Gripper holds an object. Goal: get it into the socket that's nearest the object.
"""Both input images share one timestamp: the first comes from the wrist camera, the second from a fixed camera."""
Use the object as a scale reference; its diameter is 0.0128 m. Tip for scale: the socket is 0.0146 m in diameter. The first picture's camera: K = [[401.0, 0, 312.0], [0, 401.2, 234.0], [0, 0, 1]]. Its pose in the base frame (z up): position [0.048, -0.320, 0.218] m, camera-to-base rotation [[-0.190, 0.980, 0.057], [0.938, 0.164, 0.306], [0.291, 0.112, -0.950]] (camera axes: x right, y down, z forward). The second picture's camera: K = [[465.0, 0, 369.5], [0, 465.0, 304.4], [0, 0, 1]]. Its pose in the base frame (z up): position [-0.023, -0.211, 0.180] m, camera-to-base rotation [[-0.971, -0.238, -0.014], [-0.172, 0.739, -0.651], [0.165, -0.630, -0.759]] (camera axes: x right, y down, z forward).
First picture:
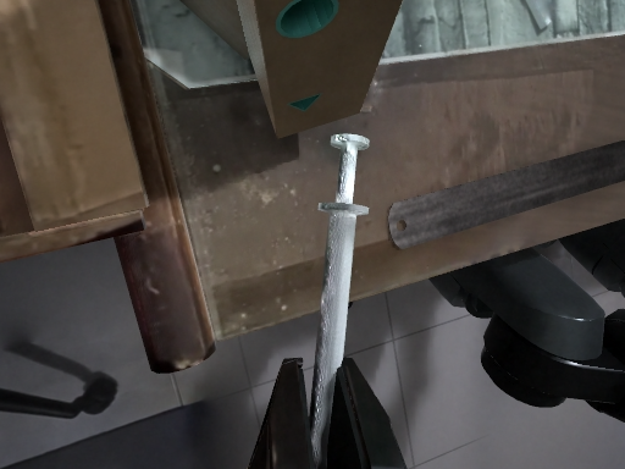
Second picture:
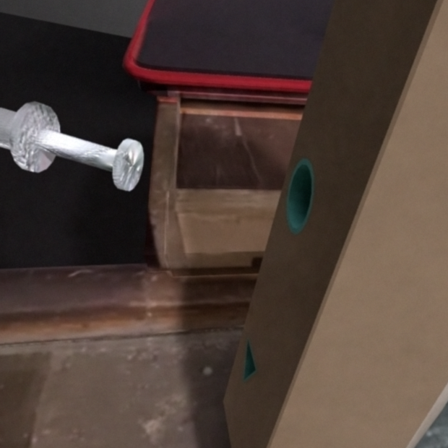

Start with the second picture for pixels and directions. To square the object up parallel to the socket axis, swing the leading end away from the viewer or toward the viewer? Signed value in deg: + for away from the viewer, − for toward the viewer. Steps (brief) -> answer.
If it were straight, the object would be seen about 88° from end-on
It's seen about 112° from end-on
Its tail end leans 112 - 88 = 24° away from the viewer, so its leading end points toward the viewer
Answer: 24
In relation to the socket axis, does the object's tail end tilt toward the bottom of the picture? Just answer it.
no
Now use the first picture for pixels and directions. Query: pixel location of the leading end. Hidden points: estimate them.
(349, 139)
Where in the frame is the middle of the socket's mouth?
(307, 16)
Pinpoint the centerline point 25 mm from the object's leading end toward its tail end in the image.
(340, 236)
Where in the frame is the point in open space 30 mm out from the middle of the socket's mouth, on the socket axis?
(343, 122)
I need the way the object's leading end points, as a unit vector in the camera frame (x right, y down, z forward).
[0.10, -0.99, 0.03]
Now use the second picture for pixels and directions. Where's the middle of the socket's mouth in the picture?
(299, 196)
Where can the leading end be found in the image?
(132, 166)
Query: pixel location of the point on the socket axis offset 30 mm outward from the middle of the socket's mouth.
(159, 171)
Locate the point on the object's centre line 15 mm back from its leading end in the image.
(52, 142)
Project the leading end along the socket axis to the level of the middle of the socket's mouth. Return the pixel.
(299, 196)
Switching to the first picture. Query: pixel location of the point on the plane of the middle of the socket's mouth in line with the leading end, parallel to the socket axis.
(307, 16)
